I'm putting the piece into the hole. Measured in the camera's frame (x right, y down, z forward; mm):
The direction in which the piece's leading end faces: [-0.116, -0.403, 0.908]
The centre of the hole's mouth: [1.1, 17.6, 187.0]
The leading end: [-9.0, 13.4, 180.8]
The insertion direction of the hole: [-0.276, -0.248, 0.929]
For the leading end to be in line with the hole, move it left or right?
right
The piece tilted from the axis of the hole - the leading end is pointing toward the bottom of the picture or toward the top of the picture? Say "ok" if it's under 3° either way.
up
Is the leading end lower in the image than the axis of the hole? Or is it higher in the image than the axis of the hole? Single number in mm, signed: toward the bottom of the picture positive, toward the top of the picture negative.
-5.6
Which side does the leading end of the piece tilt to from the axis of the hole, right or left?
right
